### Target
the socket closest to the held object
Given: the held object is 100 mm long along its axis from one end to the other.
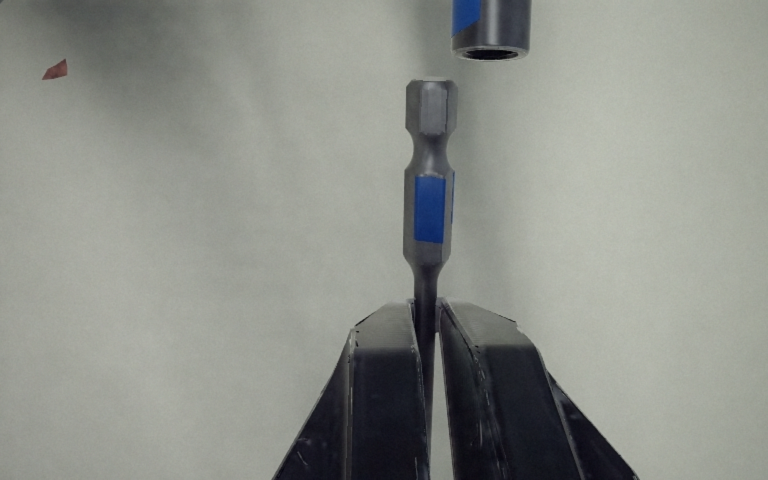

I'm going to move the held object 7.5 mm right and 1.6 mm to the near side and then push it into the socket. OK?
No. Tilt the held object's tail end 15° to the near side, pivoting on its leading end. Then make that move, and push it straight in.
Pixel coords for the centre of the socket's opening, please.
(489, 54)
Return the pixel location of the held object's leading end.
(432, 78)
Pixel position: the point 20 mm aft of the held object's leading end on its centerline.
(427, 219)
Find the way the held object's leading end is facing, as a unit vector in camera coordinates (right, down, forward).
[0.01, -0.94, -0.34]
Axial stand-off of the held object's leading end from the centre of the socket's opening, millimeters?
2.9 mm
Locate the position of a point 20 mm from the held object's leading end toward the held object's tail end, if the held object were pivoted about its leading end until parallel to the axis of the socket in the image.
(427, 226)
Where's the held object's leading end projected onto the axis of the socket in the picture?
(489, 77)
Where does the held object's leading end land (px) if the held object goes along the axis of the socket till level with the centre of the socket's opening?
(433, 56)
